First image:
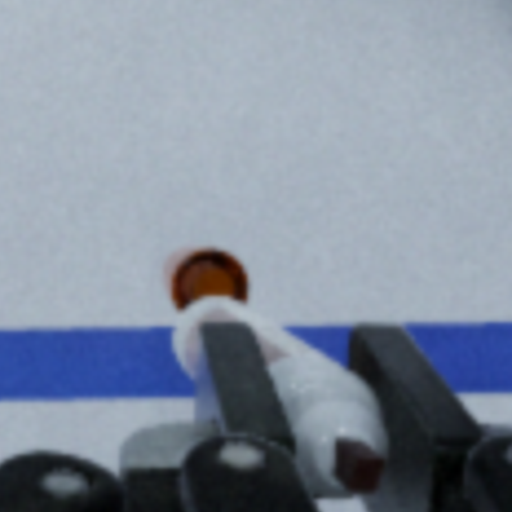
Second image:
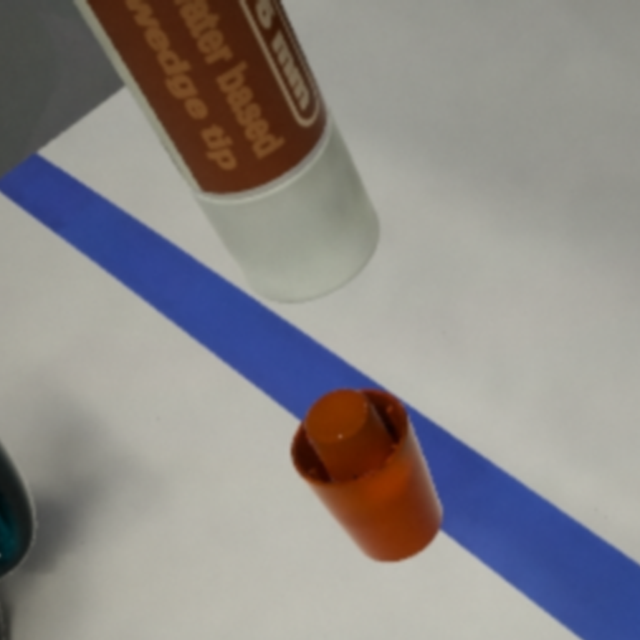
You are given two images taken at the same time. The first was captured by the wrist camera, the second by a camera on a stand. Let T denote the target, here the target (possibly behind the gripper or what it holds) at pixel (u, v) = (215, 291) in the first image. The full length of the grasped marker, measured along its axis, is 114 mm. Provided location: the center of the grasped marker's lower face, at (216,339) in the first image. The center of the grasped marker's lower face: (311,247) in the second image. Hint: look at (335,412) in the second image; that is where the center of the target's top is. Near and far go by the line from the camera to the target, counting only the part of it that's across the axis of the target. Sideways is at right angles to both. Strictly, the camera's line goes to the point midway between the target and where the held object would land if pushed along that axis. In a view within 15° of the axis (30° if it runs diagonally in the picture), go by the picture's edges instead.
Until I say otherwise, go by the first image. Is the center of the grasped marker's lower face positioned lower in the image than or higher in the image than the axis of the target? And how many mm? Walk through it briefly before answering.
Leading end at (216,339), target at (215,291)
Gap along the axis ≈ 29.5 mm
Pushed straight on, it lands at (188,315)
Its miss has a component of 24.3 px down in the image
Scale that way ≈ 4.39 px/mm
Offset = 24.3 / 4.39 = 5.5 mm
So: 5.5 mm lower

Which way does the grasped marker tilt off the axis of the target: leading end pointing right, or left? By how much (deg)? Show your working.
Leading end at (216,339)
50 mm back along its center line: (261,380)
If it were straight, that would be at (283,395)
The difference has a component of 21.0 px left
At about 6.18 px/mm, that's 21.0 / 6.18 = 3.4 mm
Its tail end leans asin(3.4 / 50) = 4° that way, so its leading end points right
So: 4° right

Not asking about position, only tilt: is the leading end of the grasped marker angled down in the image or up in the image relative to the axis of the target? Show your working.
Leading end at (216,339)
50 mm back along its center line: (261,380)
If it were straight, that would be at (283,395)
The difference has a component of 14.7 px up in the image
At about 6.17 px/mm, that's 14.7 / 6.17 = 2.4 mm
Its tail end leans asin(2.4 / 50) = 3° that way, so its leading end points down in the image
So: Down

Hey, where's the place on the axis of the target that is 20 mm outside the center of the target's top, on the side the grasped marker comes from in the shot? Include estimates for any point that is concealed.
(235,304)

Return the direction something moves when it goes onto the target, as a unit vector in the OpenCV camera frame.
[-0.05, -0.07, 1.00]

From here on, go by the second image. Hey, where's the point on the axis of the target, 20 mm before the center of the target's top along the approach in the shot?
(280,313)

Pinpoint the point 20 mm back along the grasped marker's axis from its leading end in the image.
(241,115)

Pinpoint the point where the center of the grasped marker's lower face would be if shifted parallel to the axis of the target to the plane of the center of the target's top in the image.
(389,405)

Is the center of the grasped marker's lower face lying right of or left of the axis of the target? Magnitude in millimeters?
7.2 mm right
